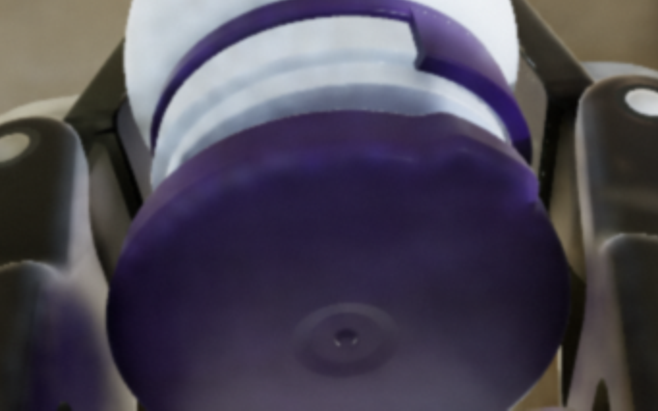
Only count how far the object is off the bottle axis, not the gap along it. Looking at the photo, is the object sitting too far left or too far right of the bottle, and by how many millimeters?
Too far left, 0.7 mm
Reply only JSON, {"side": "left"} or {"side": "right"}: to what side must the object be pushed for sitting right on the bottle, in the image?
{"side": "right"}
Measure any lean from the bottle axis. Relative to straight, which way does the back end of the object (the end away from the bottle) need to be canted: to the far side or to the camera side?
Far side
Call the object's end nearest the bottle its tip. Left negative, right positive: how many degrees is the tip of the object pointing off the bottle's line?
2°
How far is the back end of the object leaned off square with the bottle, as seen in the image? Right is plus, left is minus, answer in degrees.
-2°
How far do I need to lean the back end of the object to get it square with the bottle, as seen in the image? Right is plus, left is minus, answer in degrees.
2°
